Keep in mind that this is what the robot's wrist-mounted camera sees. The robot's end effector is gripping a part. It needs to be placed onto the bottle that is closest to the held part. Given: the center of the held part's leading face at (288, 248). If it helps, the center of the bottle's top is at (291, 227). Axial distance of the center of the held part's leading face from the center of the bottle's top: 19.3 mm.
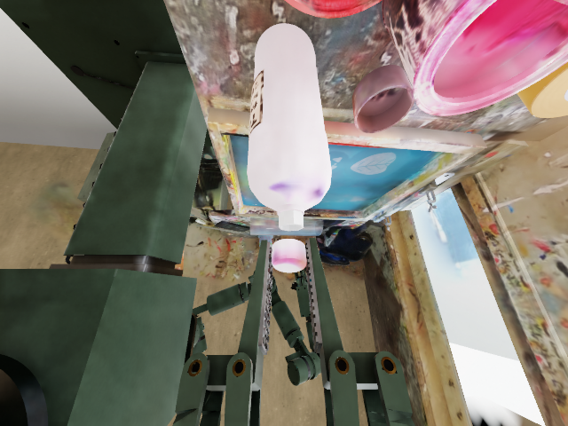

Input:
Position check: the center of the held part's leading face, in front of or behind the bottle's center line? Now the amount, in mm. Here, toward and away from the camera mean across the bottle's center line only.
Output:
Hard to tell from this view: somewhere between 13.0 mm in front and 0.0 mm. A closer look or another angle would help.
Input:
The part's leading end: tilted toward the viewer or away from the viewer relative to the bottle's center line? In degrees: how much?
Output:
Away, 21 degrees
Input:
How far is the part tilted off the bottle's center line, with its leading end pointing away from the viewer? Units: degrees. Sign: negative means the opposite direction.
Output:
21
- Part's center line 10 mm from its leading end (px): (289, 258)
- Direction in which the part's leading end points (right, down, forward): [0.00, -0.73, 0.69]
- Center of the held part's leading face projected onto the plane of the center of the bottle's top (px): (288, 225)
